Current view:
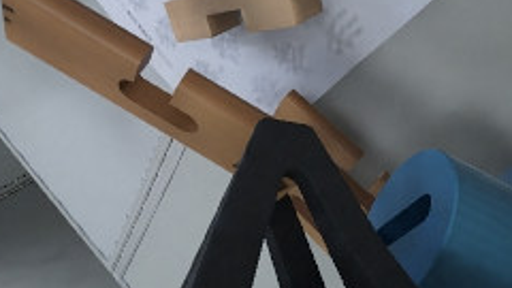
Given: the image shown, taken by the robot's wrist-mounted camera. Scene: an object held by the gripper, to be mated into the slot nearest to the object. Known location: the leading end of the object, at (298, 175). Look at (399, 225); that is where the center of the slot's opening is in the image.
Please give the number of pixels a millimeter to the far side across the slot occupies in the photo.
1.6
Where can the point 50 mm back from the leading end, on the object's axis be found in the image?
(144, 83)
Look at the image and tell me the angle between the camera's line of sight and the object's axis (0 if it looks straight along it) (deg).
78°
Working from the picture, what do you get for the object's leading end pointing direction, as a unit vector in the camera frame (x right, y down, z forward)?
[0.86, 0.51, 0.01]
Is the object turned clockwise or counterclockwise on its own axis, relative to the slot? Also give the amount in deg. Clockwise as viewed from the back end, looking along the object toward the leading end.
clockwise, 8°
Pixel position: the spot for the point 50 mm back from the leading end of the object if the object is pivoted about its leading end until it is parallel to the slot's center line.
(137, 93)
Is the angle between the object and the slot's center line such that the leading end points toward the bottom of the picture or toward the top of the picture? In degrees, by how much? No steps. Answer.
down, 4°
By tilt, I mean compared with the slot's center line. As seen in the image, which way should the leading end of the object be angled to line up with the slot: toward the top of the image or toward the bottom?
top
